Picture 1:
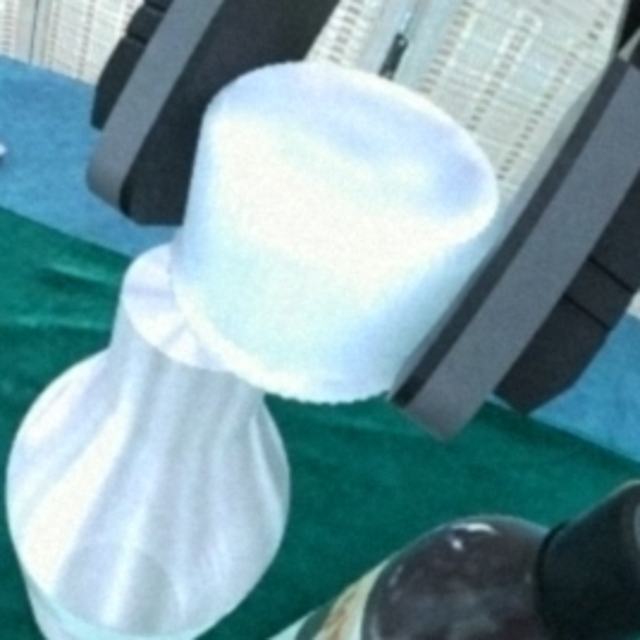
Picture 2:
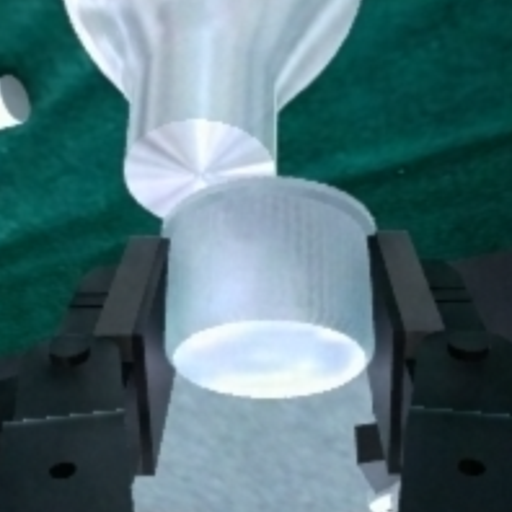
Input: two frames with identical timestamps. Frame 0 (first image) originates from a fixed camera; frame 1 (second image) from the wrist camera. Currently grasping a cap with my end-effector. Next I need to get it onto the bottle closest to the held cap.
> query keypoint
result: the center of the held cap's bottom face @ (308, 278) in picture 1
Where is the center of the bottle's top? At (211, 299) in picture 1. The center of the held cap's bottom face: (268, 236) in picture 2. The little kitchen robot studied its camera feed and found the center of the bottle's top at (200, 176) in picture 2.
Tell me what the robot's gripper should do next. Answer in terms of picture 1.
Swing the cap's back end 3° right and 8° farther from the camera, pivoting on its leading end. Move the cap 11.0 mm left and 3.9 mm farther from the camera. Then guide it straight on.
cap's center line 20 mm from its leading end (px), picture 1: (360, 153)
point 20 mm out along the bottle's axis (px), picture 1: (249, 188)
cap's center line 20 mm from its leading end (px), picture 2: (269, 349)
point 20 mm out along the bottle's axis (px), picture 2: (195, 268)
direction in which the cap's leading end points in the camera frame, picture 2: [0.02, -0.86, 0.51]
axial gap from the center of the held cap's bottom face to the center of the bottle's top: 13.5 mm
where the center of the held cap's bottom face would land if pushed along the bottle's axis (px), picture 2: (267, 176)
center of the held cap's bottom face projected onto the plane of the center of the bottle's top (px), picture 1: (274, 345)
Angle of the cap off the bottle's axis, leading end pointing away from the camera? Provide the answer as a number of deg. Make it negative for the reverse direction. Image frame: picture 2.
-9
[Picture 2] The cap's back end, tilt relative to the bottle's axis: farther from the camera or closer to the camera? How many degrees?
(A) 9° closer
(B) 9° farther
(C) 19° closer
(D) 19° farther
B
